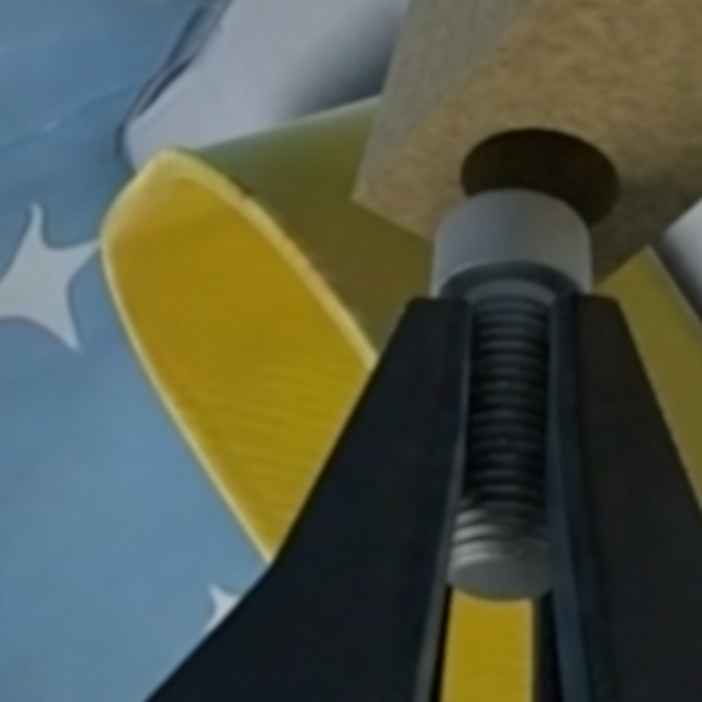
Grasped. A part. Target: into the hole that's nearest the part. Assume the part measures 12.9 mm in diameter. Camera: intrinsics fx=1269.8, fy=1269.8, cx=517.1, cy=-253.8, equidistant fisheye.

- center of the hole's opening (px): (539, 183)
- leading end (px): (512, 236)
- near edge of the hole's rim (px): (548, 127)
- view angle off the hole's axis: 47 degrees
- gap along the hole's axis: 3.8 mm
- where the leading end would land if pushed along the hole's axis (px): (517, 204)
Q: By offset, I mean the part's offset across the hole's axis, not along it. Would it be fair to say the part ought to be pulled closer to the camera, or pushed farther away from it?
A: pulled
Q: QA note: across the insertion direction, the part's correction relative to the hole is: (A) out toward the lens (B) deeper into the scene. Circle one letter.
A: A
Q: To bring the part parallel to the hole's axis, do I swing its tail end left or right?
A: left
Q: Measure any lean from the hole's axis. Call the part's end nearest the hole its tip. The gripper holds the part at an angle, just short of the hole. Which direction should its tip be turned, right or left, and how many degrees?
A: Right, 5 degrees
